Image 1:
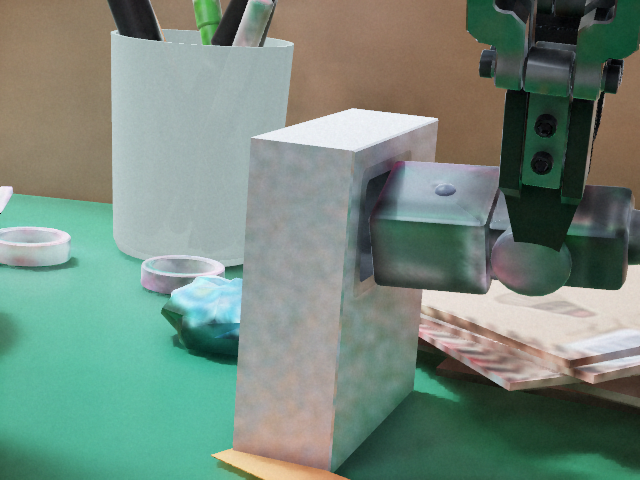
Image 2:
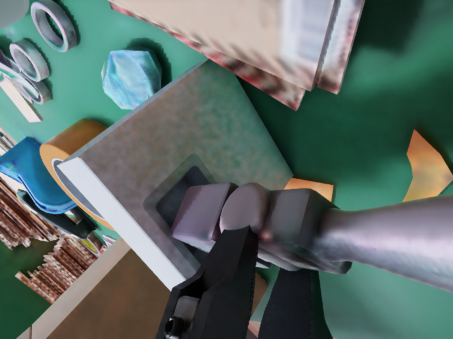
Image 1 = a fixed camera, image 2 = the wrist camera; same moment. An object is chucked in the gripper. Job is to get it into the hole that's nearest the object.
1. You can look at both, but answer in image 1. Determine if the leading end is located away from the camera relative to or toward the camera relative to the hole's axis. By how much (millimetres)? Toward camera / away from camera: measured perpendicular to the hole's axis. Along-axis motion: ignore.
toward, 5 mm
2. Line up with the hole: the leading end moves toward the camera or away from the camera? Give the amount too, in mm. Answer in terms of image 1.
away, 5 mm
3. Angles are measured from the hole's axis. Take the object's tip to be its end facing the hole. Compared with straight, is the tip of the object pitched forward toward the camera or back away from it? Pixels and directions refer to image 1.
The tip is pitched forward toward the camera.
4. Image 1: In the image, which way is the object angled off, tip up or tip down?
Tip down
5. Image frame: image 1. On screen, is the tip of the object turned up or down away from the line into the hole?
down
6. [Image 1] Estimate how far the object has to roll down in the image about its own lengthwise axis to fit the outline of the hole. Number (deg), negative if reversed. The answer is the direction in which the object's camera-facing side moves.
-22
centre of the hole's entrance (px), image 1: (383, 221)
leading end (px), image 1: (383, 221)
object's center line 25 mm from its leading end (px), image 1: (472, 228)
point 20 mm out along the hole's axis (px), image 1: (452, 231)
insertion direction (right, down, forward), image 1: [-0.93, -0.14, 0.33]
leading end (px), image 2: (205, 223)
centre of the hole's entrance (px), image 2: (199, 215)
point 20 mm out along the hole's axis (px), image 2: (228, 215)
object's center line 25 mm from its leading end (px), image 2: (240, 225)
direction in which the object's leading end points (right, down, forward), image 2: [-0.60, 0.10, 0.80]
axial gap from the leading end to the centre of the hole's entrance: 1 mm
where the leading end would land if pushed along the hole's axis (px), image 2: (203, 223)
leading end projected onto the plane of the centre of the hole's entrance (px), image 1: (379, 220)
